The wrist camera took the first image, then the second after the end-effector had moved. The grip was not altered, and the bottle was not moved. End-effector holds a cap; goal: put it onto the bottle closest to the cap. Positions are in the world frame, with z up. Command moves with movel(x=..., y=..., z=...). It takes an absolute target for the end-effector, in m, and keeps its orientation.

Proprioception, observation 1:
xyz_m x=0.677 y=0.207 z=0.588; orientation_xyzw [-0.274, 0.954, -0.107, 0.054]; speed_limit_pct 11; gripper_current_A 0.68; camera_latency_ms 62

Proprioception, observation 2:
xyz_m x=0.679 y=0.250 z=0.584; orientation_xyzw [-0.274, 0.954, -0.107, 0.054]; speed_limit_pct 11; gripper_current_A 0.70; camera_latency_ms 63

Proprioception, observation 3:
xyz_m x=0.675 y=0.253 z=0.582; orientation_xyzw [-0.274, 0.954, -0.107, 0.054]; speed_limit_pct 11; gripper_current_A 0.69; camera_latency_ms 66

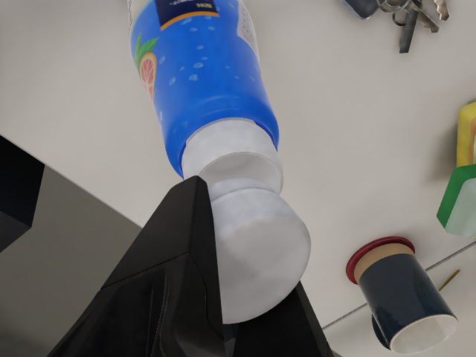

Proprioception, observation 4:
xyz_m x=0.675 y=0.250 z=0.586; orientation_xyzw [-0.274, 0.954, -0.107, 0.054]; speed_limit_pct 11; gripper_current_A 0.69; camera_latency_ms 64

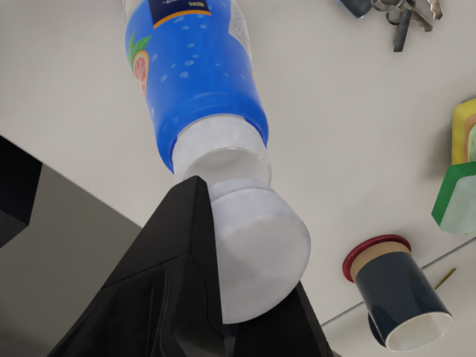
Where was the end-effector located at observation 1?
x=0.677 y=0.207 z=0.588
